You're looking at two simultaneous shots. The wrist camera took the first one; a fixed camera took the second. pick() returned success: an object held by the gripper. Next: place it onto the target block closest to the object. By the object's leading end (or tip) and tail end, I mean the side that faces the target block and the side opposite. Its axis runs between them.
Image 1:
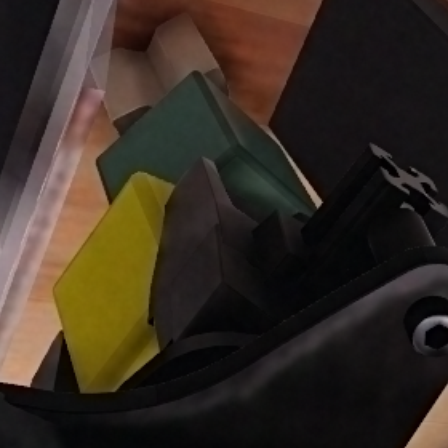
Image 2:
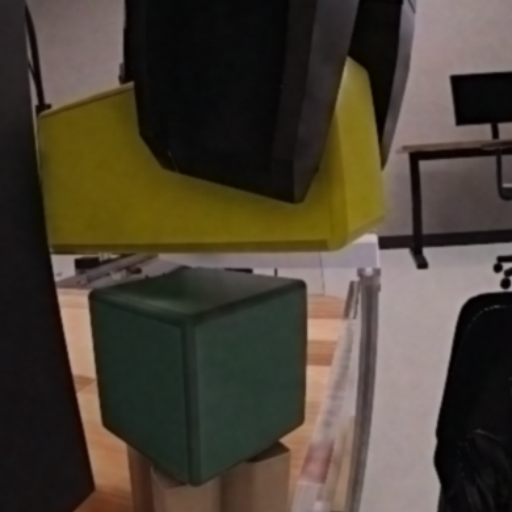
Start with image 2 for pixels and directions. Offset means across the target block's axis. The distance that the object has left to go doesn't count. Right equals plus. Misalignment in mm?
2.8 mm

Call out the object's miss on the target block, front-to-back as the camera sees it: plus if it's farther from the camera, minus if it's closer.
+3.2 mm
